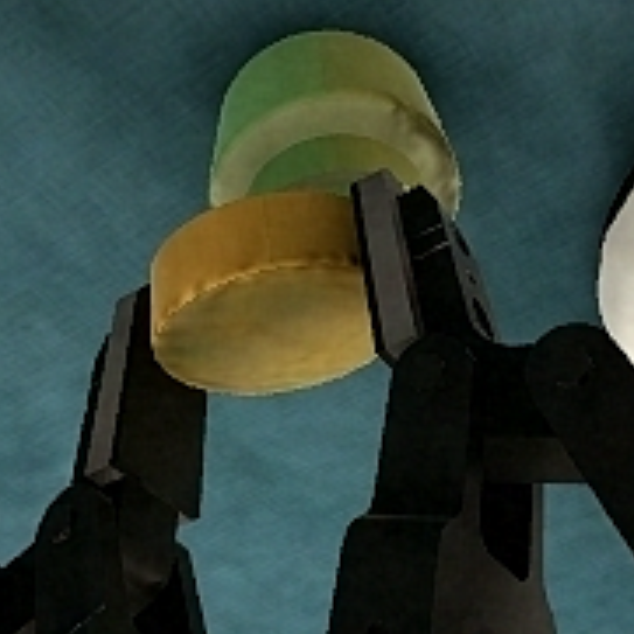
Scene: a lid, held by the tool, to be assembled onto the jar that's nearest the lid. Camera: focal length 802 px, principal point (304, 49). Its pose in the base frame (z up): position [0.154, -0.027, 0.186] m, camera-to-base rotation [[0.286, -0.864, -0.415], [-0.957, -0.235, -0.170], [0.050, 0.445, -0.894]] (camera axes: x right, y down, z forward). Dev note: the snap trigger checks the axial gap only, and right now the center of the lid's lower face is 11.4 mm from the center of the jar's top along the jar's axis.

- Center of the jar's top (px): (342, 252)
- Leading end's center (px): (274, 264)
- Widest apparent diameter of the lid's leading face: 246 px
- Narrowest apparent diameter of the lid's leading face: 131 px
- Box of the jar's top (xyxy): [243, 170, 441, 325]
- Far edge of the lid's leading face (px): (279, 323)
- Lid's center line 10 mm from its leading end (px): (281, 312)
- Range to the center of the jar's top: 17.5 cm
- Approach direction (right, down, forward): [-0.05, -0.45, 0.89]
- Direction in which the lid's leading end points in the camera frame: [-0.16, -0.68, 0.71]
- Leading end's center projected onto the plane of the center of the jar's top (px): (273, 226)
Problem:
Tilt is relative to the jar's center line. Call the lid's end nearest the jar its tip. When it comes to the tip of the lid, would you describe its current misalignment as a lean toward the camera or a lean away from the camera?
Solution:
Toward
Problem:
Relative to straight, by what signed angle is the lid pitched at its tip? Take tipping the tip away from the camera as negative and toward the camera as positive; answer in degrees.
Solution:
+18°
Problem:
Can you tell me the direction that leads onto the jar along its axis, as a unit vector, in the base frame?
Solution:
[0.00, 0.00, -1.00]
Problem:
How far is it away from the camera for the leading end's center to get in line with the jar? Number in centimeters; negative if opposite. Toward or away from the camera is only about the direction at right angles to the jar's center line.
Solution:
+0.83
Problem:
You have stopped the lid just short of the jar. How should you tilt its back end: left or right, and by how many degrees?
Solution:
Left, 6°
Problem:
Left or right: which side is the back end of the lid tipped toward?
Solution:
Right
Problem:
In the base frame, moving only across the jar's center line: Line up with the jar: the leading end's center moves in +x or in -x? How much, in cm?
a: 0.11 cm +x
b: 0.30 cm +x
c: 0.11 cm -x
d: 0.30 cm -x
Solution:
d
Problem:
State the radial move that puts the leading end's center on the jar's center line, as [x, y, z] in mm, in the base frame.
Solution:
[-3.0, -15.9, 0.0]
